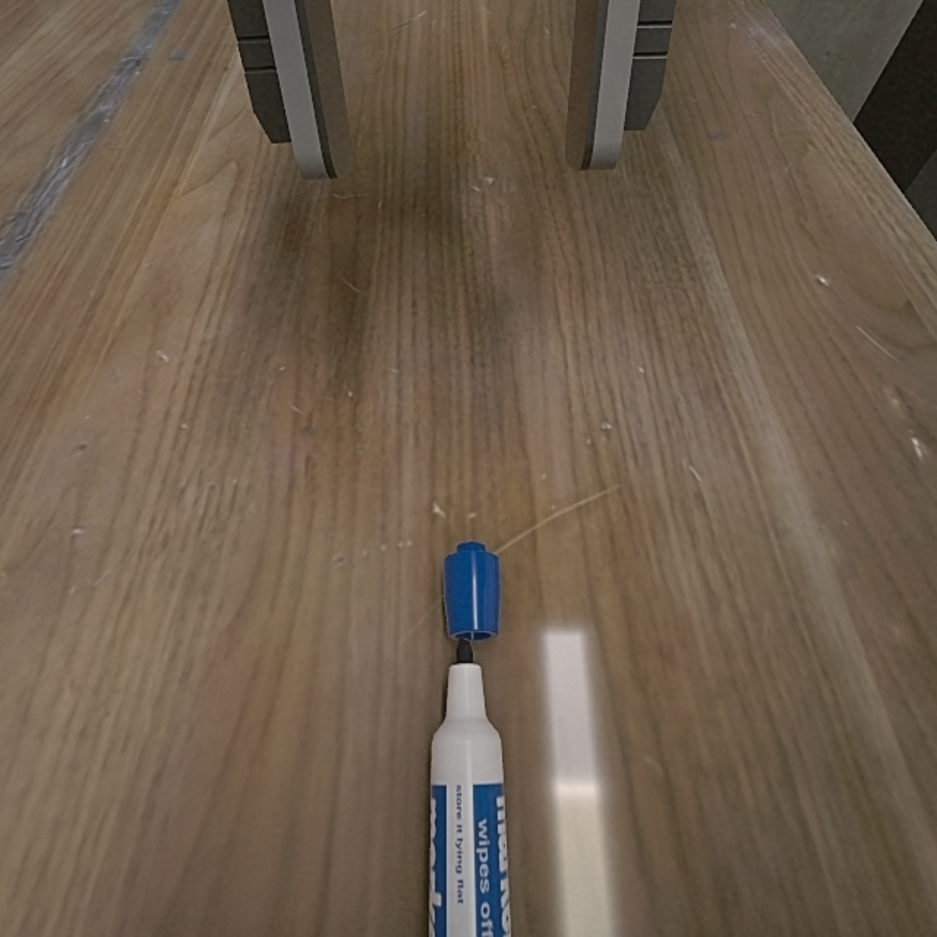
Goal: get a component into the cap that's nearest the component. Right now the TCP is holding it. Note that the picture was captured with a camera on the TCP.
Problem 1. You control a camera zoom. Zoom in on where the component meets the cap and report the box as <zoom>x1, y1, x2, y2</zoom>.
<zoom>370, 600, 540, 770</zoom>
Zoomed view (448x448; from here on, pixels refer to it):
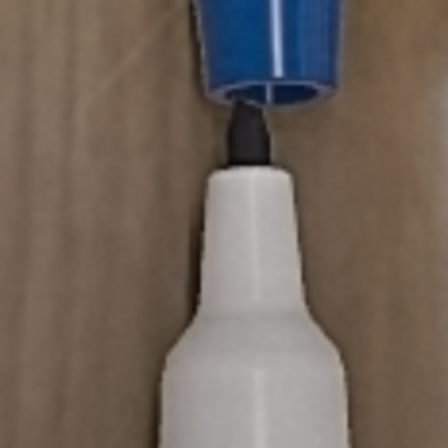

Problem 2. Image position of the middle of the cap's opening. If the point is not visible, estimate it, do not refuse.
(272, 94)

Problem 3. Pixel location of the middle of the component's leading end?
(242, 91)

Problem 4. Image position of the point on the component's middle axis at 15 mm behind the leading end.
(245, 240)

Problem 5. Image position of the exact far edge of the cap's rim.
(272, 104)

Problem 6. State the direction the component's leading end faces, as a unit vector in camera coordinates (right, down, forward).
[-0.02, -0.87, 0.50]

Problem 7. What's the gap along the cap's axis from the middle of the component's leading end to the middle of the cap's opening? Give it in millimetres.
0.8 mm

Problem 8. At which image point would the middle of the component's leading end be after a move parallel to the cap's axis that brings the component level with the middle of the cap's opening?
(242, 84)

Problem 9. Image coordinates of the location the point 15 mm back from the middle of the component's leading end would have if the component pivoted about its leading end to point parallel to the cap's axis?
(245, 240)

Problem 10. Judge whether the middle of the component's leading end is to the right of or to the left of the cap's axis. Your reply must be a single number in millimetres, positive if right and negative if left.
-3.2

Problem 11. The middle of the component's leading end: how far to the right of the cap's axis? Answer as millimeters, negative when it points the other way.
-3.2

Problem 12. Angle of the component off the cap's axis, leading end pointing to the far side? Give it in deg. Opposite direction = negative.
0
